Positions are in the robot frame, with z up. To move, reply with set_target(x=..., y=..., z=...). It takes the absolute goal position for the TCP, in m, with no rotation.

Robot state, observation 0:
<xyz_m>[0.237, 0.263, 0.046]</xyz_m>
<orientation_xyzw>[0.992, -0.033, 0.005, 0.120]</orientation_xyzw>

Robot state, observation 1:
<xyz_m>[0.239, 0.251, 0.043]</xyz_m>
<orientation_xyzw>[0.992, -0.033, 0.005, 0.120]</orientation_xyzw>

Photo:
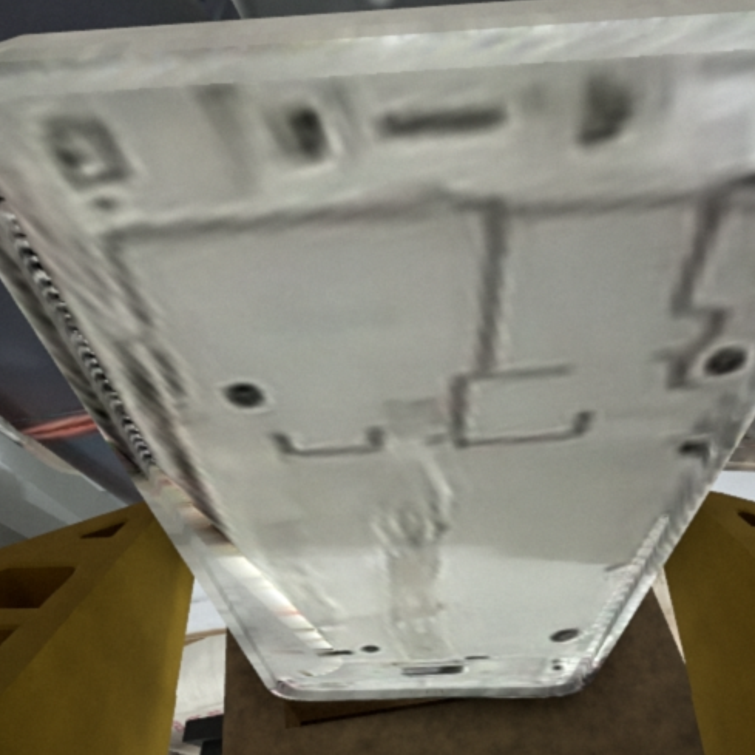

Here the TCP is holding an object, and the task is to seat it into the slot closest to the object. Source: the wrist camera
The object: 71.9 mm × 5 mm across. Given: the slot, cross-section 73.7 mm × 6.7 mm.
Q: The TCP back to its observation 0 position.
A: set_target(x=0.237, y=0.263, z=0.046)
